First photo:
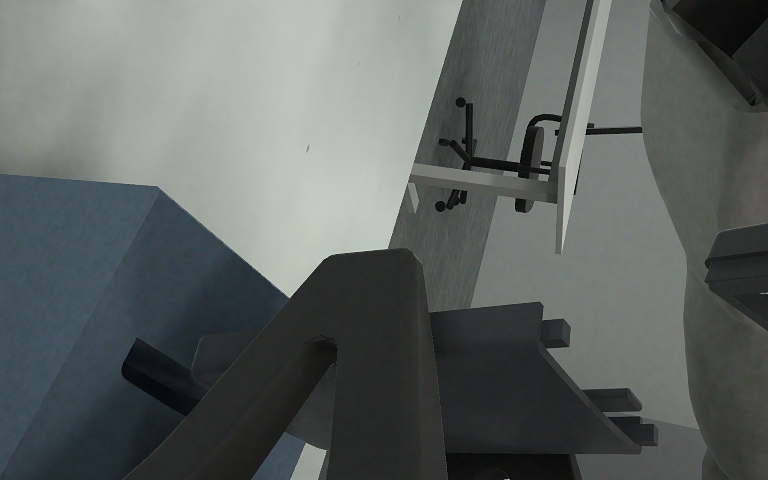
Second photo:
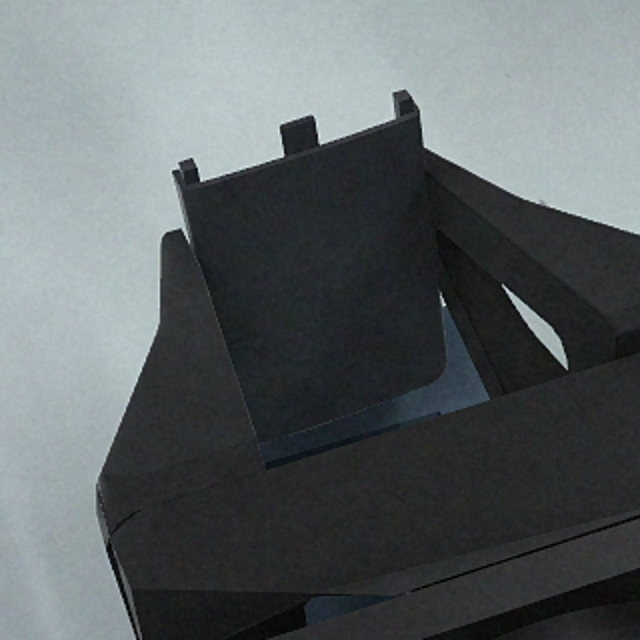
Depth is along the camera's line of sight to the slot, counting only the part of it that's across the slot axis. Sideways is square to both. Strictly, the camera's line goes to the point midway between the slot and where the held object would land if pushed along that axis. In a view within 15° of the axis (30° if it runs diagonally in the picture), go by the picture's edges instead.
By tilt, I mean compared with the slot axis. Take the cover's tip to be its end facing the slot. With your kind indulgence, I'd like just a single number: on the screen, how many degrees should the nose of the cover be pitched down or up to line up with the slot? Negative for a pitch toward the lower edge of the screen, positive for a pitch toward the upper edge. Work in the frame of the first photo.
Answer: +12.9°

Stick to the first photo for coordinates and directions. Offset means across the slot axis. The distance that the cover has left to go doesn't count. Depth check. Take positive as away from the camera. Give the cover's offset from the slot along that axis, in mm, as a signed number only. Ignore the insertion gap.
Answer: +1.2

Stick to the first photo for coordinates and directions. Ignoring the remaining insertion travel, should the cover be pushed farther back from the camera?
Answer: No.

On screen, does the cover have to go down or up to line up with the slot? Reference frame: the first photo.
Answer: Down

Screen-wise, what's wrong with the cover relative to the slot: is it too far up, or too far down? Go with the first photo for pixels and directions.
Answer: It's too far up on the screen.

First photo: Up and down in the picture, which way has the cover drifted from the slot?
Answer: Up

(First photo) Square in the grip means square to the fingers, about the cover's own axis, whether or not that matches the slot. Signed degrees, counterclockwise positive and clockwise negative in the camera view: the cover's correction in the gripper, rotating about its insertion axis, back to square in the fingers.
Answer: -2.4°

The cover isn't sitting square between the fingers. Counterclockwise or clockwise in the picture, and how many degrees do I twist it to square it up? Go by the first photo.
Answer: Clockwise, 2.4°

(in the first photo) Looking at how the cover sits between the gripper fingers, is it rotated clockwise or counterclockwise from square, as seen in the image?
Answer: Counterclockwise
